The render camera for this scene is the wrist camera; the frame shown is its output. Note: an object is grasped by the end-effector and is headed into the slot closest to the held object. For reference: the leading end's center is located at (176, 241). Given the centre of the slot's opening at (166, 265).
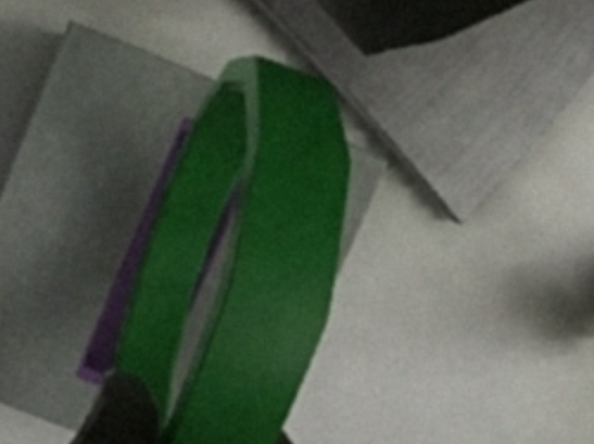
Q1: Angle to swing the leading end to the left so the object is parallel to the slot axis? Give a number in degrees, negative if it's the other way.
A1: -1
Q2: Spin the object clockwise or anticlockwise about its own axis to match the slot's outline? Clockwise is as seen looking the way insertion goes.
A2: clockwise
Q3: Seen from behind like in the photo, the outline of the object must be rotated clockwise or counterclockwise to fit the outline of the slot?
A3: clockwise
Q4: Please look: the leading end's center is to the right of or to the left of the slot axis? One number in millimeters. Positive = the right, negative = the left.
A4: 1
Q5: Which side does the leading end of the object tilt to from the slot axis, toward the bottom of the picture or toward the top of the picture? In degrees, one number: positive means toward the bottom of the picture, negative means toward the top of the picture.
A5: -3
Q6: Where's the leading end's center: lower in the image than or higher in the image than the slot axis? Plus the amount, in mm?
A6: higher, 8 mm
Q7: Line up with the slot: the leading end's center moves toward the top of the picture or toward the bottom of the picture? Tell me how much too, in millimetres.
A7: down, 8 mm
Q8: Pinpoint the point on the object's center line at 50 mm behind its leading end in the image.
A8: (215, 319)
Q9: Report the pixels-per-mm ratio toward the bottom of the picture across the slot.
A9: 4.3
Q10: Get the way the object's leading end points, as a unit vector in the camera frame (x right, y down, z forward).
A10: [-0.04, -0.24, 0.97]
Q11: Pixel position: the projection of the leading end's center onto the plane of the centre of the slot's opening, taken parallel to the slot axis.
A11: (170, 230)
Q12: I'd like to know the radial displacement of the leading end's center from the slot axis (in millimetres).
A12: 8 mm
